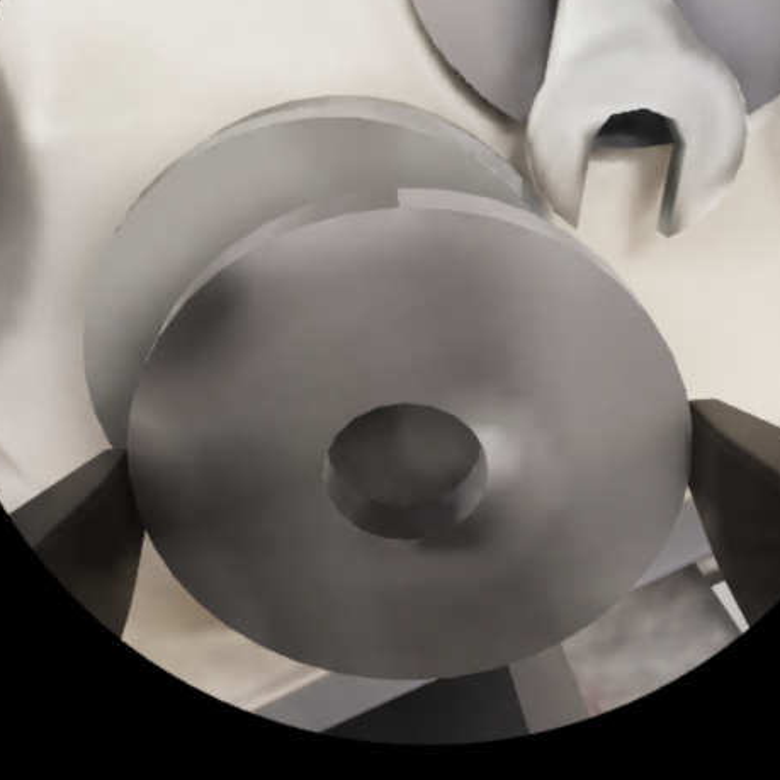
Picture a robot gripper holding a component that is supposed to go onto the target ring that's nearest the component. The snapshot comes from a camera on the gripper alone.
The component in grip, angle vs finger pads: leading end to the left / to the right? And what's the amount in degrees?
0°

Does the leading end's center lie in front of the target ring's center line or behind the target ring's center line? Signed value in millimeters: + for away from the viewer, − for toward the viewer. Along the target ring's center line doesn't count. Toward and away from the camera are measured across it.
7

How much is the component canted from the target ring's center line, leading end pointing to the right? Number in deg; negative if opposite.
6

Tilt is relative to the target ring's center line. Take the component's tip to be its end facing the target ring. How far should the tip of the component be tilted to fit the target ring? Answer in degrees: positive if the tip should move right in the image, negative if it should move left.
-6°

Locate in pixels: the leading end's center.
(403,442)

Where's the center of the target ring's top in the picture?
(330,360)

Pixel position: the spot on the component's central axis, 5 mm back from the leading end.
(404,462)

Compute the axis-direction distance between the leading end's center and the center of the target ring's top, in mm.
14

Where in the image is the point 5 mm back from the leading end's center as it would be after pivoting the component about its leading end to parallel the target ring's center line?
(408,461)

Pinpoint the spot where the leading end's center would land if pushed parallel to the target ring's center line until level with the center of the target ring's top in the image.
(391,393)
